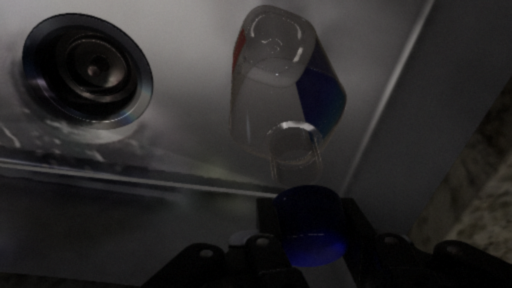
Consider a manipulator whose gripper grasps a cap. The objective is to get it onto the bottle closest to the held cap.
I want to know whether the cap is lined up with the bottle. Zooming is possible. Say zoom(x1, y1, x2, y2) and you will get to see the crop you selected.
zoom(230, 128, 390, 288)
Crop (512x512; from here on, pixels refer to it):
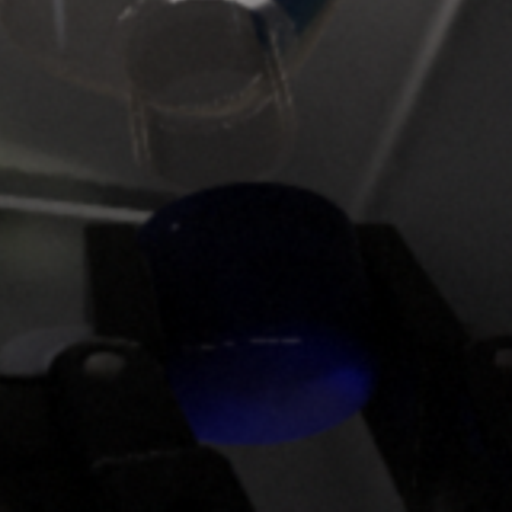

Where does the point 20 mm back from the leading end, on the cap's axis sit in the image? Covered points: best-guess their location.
(260, 383)

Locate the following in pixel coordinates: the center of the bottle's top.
(214, 137)

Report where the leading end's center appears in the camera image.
(241, 250)

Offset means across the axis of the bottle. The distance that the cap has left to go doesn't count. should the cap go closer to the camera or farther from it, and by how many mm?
closer to the camera, 2 mm

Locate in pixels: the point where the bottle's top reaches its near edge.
(201, 71)

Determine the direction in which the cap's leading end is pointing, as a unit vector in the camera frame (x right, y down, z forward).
[-0.02, -0.72, 0.70]

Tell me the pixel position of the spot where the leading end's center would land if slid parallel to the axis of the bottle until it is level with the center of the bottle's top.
(221, 146)

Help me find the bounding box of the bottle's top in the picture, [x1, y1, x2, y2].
[130, 69, 297, 199]

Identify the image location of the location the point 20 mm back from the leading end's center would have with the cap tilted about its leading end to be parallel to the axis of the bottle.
(263, 366)

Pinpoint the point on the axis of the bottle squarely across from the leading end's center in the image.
(233, 241)

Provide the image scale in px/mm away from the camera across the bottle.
5.1

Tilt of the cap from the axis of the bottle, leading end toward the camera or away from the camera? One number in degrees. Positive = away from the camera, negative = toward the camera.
-10

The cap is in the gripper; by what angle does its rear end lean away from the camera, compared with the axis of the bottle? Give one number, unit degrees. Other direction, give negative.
+10
